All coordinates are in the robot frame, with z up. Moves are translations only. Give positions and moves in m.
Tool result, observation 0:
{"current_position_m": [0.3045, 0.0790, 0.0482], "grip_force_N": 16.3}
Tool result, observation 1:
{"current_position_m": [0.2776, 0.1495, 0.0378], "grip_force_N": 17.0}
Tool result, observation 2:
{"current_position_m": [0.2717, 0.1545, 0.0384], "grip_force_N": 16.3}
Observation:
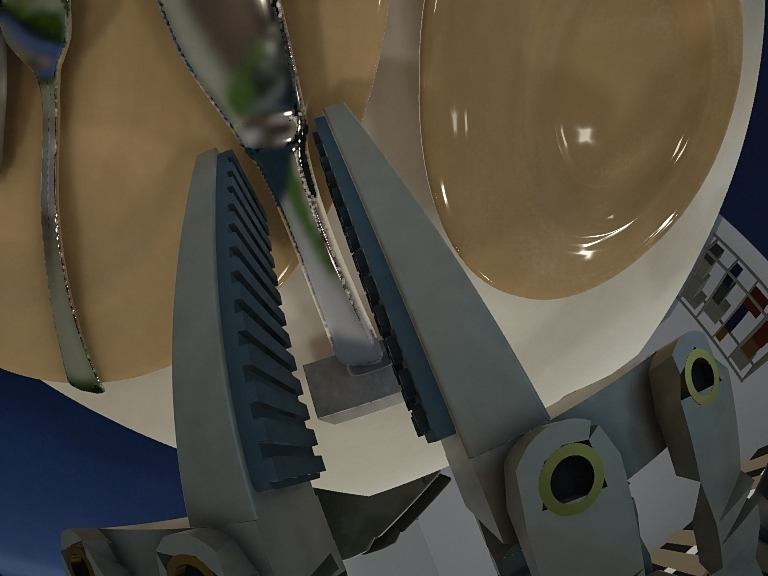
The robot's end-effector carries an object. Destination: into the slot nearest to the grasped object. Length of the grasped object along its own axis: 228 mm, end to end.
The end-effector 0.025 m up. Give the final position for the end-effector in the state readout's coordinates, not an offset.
[0.2717, 0.1545, 0.0634]
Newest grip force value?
16.3 N
